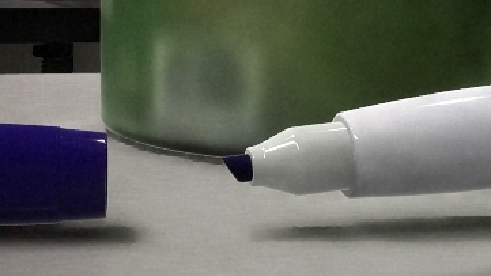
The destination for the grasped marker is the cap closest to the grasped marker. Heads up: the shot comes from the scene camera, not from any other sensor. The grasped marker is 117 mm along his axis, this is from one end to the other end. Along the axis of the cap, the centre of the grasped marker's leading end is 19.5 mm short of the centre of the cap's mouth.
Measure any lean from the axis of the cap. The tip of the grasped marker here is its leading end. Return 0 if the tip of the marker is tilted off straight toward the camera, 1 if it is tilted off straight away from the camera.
0
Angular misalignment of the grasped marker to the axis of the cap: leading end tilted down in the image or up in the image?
down
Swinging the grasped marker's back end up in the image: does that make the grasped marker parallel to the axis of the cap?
no
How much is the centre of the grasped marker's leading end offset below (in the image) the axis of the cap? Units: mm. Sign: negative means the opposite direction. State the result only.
-2
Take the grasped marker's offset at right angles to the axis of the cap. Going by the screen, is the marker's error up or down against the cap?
The error is up on the screen.
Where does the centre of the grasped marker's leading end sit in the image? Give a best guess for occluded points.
(222, 165)
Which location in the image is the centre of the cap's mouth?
(106, 175)
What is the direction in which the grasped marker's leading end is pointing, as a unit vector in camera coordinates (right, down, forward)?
[-0.93, 0.13, -0.33]
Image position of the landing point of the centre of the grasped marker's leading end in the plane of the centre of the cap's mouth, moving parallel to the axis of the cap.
(106, 164)
